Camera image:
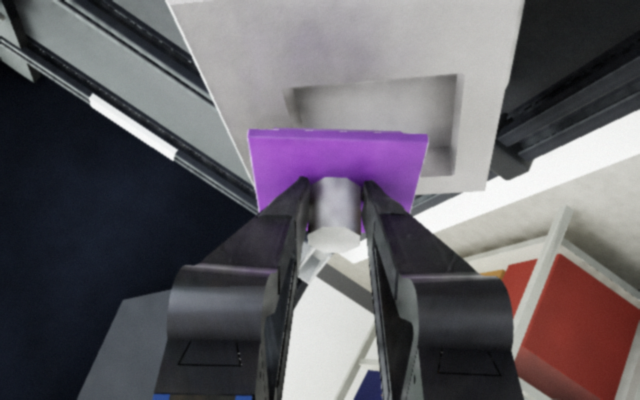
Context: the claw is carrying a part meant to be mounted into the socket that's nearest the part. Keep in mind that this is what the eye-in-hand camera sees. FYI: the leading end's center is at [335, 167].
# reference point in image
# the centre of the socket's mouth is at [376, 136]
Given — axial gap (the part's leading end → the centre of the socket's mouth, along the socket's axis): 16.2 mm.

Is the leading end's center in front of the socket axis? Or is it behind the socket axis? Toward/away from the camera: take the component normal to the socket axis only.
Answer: in front

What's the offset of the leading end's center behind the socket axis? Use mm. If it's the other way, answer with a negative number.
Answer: -5

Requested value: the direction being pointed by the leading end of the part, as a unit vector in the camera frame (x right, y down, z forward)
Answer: [0.03, -0.83, 0.55]

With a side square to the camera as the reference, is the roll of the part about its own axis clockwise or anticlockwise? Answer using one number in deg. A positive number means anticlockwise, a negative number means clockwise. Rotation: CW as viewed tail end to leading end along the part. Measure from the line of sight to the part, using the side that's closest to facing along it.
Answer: -1.0

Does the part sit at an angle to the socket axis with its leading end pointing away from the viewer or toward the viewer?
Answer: away

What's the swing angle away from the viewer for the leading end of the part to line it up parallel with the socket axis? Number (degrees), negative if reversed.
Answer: -3.0

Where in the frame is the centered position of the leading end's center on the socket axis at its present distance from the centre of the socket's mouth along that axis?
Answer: [377, 174]

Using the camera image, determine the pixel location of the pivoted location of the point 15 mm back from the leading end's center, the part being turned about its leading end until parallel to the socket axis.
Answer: [335, 206]

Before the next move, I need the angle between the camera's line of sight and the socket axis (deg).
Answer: 52.9

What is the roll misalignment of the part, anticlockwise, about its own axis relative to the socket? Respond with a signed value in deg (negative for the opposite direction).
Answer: -8.8

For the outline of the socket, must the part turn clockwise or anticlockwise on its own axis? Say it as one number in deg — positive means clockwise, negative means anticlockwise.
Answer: -8.8

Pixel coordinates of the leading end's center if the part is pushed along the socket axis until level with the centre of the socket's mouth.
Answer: [336, 128]

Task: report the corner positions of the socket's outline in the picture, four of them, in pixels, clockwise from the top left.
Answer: [280, 88], [465, 73], [454, 175], [310, 183]

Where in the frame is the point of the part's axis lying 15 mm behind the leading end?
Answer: [334, 205]
